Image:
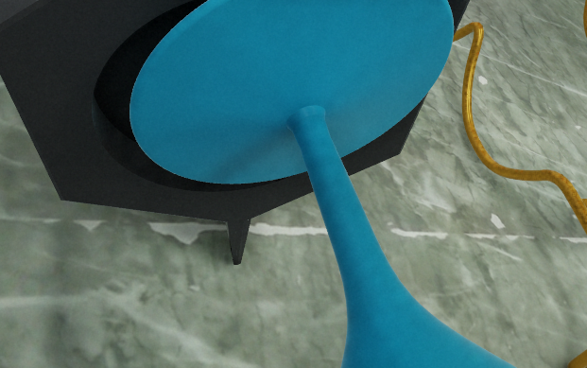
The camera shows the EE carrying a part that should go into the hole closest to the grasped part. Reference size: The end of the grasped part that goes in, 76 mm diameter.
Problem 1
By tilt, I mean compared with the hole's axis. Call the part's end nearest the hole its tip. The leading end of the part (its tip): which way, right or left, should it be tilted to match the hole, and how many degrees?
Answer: Right, 4°

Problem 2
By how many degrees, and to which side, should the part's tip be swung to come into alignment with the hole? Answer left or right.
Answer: 4 degrees, right

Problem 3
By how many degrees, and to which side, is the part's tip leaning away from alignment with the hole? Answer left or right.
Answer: 4 degrees, left

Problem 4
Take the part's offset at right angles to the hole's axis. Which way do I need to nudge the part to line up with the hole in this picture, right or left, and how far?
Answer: Left, 13.6 mm

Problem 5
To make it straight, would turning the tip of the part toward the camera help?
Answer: No

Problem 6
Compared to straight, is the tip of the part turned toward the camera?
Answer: Yes

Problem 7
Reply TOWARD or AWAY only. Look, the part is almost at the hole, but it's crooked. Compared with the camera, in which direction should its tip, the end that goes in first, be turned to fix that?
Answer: AWAY

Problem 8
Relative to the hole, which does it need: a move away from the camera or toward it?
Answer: away
